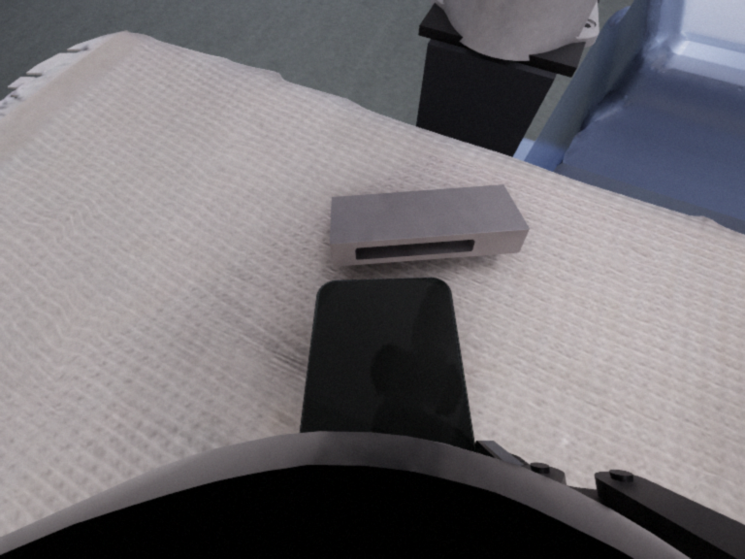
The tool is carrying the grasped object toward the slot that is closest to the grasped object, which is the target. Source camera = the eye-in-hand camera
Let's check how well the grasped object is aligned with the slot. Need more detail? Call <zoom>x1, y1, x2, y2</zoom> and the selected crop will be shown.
<zoom>220, 200, 570, 550</zoom>
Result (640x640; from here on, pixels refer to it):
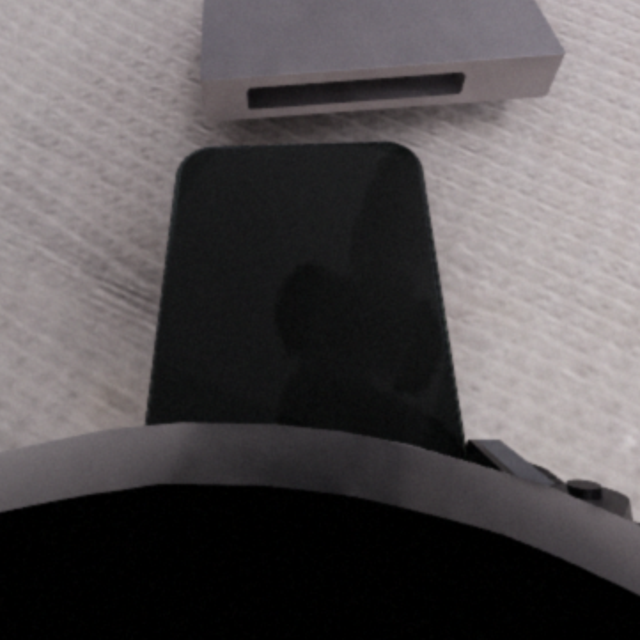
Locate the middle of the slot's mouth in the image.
(355, 91)
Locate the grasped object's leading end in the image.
(297, 147)
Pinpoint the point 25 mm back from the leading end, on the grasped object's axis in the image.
(298, 218)
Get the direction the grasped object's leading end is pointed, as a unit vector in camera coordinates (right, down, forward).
[0.01, -0.84, 0.55]
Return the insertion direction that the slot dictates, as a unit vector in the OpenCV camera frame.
[-0.06, -0.76, 0.65]
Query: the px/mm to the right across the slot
2.8
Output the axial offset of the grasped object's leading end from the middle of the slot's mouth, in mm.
30.5 mm
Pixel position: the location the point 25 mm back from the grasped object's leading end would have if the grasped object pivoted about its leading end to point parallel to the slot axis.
(304, 213)
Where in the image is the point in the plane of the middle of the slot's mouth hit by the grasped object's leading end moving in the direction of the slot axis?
(290, 82)
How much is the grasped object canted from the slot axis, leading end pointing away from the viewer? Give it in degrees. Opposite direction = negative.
-7
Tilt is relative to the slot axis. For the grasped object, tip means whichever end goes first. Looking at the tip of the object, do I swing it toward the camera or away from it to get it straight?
Away
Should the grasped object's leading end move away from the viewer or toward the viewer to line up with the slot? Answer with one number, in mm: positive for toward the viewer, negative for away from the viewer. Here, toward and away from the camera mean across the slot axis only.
-9.8
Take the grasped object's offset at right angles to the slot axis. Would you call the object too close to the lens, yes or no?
Yes
